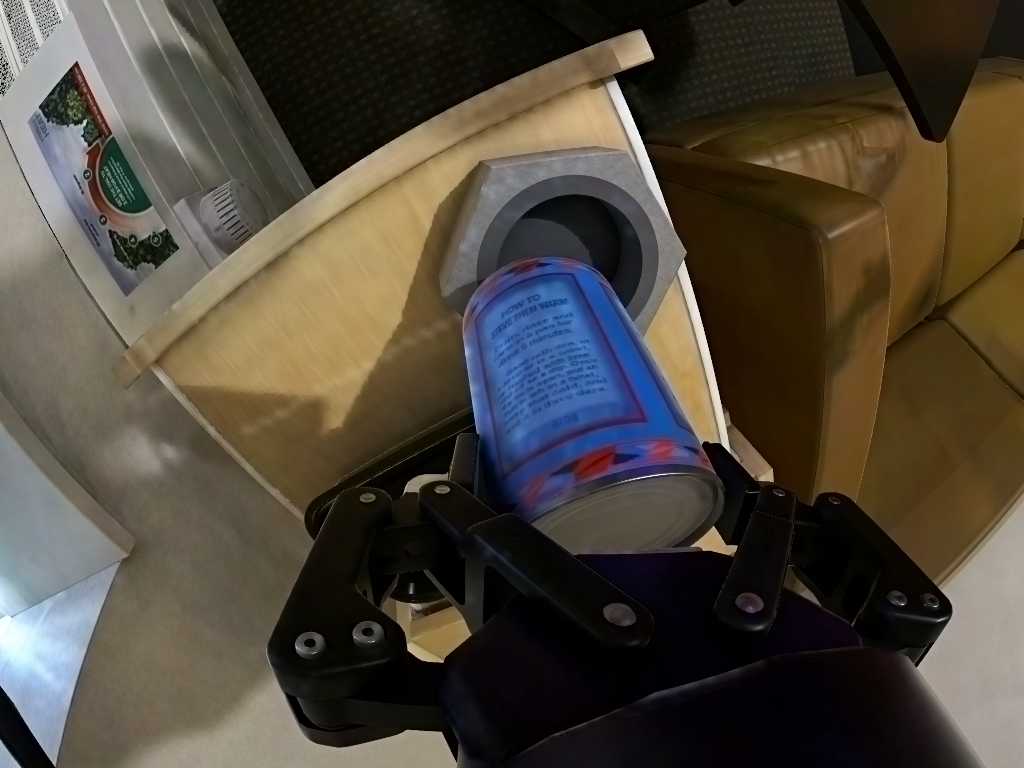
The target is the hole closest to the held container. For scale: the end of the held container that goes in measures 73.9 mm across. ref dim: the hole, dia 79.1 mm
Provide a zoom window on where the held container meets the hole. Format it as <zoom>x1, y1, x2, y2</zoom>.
<zoom>240, 80, 810, 650</zoom>
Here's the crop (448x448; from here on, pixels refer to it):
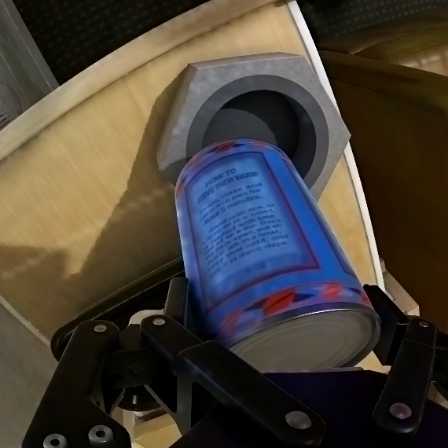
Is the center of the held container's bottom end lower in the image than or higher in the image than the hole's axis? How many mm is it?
17 mm lower
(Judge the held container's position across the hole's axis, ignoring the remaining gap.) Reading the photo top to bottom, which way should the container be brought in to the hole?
Toward the top
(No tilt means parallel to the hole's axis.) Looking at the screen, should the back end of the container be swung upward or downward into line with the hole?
upward
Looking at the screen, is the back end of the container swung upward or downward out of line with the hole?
downward
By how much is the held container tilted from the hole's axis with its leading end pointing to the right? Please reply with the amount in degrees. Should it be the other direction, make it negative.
1
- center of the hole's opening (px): (261, 149)
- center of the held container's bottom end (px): (236, 191)
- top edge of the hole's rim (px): (264, 89)
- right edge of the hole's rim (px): (316, 148)
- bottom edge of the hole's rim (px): (258, 203)
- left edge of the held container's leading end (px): (174, 195)
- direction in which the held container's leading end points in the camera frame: [-0.17, -0.69, 0.70]
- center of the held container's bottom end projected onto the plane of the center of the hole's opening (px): (227, 176)
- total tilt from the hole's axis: 13 degrees
